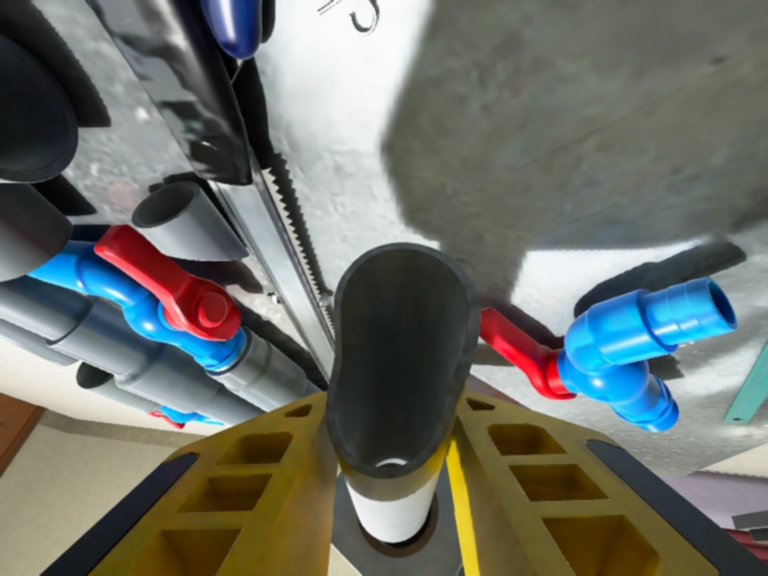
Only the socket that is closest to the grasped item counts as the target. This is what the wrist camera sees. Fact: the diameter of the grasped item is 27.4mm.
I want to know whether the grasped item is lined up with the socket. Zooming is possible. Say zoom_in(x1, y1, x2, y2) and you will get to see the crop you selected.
zoom_in(240, 330, 460, 550)
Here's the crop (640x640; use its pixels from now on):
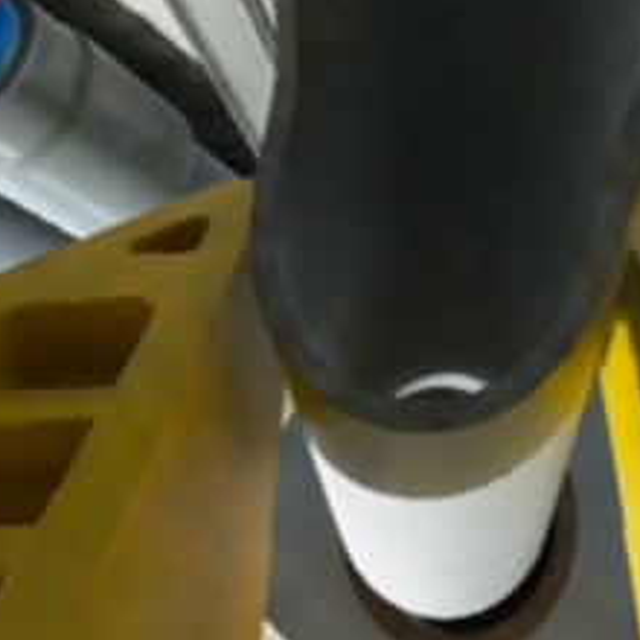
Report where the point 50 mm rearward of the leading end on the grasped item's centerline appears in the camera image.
[439, 348]
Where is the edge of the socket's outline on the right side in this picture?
[555, 510]
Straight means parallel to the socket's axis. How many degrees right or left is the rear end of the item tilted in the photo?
7° right.
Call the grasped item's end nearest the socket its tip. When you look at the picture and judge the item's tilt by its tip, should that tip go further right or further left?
The tip should go further right.
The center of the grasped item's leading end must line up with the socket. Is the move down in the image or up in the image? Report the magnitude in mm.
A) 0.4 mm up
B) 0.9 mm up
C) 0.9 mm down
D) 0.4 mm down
C
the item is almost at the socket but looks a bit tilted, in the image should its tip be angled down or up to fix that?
its tip should be angled up.
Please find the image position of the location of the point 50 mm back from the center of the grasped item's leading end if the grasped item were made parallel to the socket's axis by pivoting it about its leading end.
[375, 417]
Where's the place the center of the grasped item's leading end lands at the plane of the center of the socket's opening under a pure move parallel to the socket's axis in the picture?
[460, 505]
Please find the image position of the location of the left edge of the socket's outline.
[360, 513]
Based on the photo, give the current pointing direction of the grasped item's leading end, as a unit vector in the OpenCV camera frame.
[0.02, 0.69, 0.73]
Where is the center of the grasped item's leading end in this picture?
[442, 487]
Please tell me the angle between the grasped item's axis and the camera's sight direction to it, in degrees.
13°
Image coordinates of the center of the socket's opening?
[456, 512]
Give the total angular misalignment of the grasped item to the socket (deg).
9°
